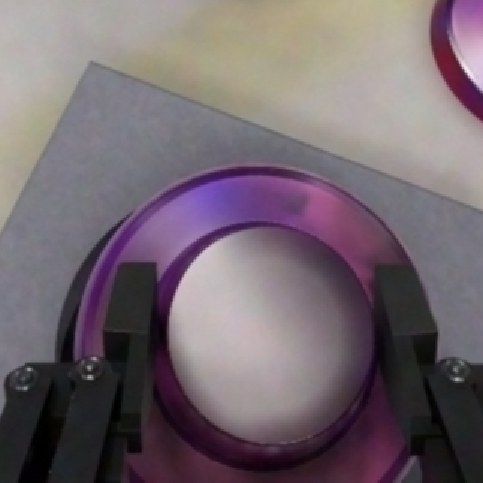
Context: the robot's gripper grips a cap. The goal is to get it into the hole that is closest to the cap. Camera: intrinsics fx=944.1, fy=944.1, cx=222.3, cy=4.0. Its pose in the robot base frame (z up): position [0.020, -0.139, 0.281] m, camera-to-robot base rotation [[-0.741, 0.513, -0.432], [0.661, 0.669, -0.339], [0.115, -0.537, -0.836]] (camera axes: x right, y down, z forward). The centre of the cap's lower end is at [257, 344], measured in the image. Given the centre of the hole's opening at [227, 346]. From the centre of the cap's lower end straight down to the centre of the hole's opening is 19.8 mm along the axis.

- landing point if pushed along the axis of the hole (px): [244, 364]
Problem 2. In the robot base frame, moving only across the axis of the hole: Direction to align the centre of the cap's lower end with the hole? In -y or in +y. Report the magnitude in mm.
5.6 mm -y
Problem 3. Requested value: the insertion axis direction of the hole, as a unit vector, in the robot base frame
[0.00, 0.00, -1.00]
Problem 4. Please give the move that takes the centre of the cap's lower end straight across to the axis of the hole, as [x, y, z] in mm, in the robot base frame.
[0.6, -5.6, 0.0]
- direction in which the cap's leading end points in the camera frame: [-0.02, 0.38, 0.92]
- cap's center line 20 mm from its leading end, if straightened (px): [271, 320]
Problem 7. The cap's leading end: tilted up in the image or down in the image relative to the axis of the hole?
up
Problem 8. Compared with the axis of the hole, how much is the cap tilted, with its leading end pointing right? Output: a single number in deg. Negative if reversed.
6
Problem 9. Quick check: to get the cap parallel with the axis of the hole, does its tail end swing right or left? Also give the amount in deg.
6° right
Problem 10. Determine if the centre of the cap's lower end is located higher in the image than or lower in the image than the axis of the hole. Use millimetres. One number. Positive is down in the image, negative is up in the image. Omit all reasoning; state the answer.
3.8
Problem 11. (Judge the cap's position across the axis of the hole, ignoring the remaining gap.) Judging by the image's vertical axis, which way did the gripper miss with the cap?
Down
